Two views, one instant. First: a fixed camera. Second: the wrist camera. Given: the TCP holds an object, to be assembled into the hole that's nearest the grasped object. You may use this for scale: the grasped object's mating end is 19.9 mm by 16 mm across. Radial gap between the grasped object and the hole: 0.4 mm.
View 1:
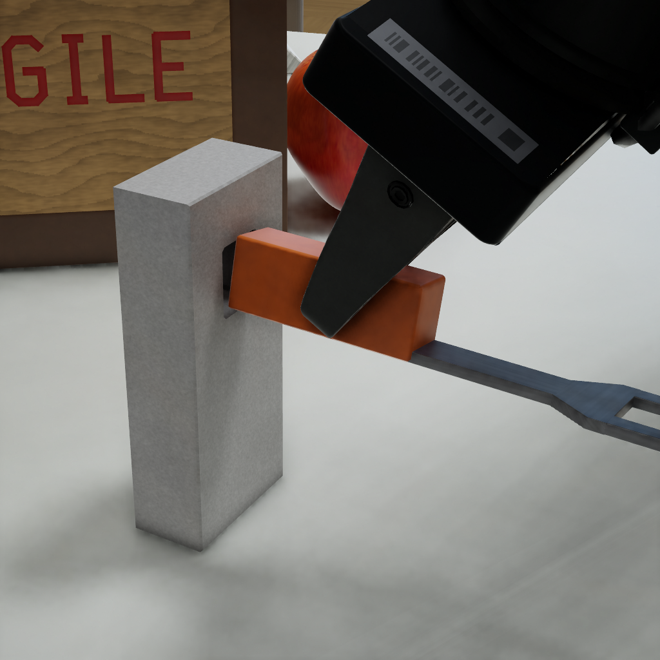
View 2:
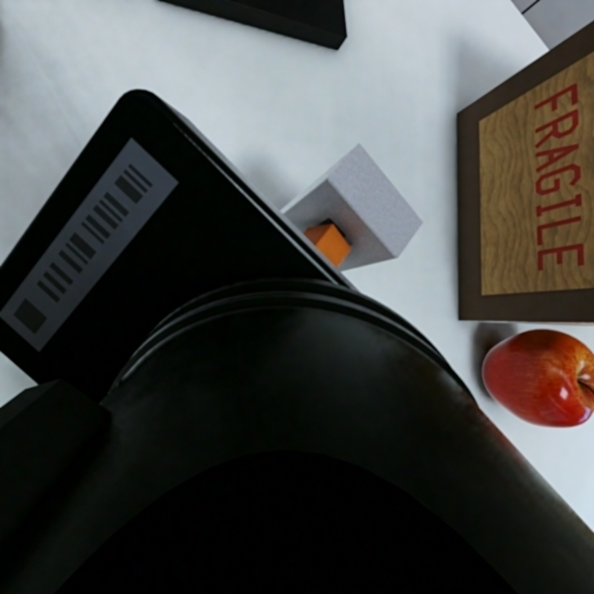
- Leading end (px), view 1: (246, 266)
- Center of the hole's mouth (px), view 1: (240, 273)
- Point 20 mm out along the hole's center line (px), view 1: (305, 290)
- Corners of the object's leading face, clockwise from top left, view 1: (234, 234), (266, 225), (257, 296), (225, 308)
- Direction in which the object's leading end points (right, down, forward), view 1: [-0.87, -0.27, 0.41]
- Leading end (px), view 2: (329, 237)
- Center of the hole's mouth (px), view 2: (330, 236)
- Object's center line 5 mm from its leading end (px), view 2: (323, 244)
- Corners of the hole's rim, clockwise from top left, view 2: (309, 229), (329, 217), (353, 244), (331, 252)
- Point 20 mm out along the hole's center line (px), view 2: (306, 265)
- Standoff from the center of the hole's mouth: 2.3 mm
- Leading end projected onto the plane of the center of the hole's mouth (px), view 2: (332, 234)
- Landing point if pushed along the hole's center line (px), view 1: (239, 264)
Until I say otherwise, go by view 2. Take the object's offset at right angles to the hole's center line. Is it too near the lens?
Yes
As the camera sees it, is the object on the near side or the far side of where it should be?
the near side
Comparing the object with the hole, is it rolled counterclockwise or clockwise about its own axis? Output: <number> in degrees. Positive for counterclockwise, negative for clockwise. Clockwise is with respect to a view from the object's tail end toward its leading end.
-12
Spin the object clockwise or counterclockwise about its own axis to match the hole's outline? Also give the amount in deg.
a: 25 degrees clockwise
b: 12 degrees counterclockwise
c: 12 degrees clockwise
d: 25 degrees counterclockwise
b
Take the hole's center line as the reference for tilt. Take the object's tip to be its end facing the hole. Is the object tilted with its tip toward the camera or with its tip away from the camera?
It's tilted 2° with its tip toward the camera.
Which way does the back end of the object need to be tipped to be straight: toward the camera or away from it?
The back end needs to be tipped toward the camera.
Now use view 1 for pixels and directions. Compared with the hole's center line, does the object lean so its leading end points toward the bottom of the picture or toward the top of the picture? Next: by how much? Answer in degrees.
1 degree up
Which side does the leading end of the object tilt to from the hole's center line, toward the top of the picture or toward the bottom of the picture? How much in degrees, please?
1 degree up
